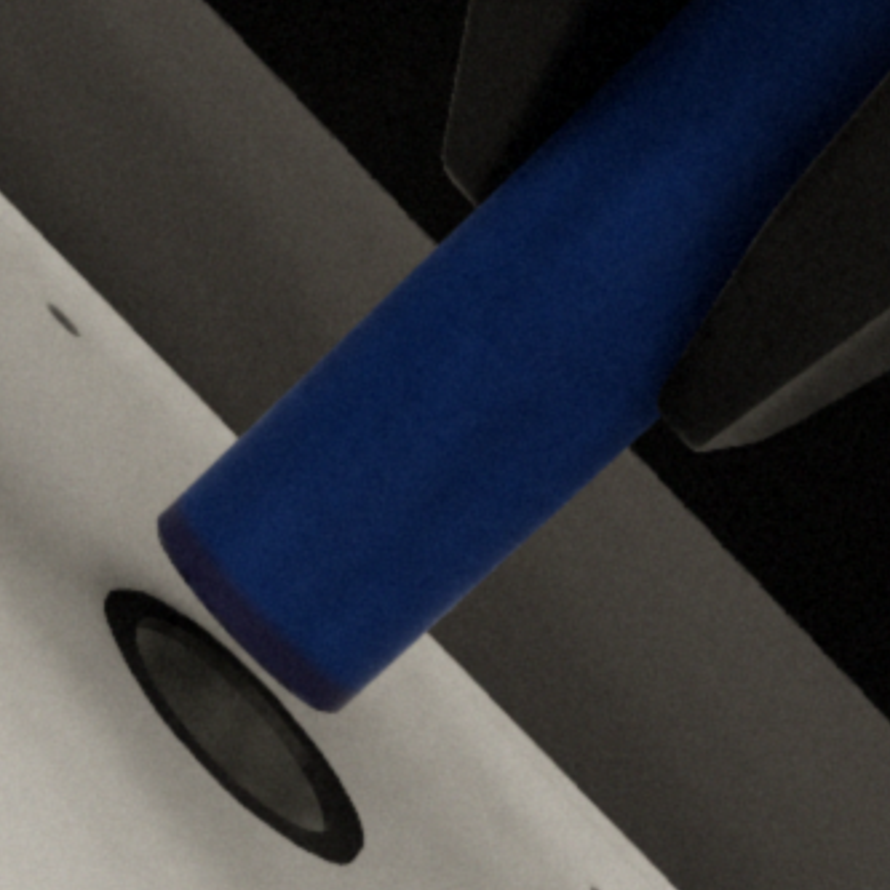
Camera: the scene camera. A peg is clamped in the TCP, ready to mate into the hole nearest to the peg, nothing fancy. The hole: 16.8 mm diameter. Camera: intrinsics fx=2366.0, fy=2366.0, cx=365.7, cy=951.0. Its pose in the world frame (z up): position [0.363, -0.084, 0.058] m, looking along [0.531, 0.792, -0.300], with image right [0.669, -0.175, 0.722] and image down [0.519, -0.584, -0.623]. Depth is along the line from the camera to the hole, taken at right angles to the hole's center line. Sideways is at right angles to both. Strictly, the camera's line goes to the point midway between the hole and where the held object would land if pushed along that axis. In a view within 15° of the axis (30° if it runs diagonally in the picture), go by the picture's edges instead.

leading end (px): [244, 619]
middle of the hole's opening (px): [237, 724]
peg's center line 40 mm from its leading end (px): [744, 150]
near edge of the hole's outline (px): [208, 754]
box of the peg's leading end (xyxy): [151, 521, 334, 718]
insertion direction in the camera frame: [-0.72, 0.62, 0.30]
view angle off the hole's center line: 74 degrees
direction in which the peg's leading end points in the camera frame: [-0.73, 0.65, 0.22]
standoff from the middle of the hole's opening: 4.2 mm
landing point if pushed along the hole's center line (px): [196, 664]
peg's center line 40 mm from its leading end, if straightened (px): [746, 146]
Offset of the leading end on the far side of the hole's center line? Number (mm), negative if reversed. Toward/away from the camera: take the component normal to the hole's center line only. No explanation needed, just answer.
+2.3
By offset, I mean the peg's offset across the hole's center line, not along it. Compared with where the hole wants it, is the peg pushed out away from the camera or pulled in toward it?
Pushed out
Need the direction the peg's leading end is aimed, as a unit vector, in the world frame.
[-0.04, -0.08, -1.00]
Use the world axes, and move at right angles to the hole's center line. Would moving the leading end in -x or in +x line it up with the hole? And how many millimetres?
+x, 2.9 mm
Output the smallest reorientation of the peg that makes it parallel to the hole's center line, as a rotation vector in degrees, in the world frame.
[4, -2, 0]
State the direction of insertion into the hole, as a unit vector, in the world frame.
[0.00, 0.00, -1.00]
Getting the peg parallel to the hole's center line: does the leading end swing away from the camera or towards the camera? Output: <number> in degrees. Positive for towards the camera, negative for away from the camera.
-5
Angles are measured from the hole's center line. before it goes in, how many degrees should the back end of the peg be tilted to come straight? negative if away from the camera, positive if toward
+5°
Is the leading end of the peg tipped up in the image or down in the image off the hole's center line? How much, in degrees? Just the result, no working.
0 degrees
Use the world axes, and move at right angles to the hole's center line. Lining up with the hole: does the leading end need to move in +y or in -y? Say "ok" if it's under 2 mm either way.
-y
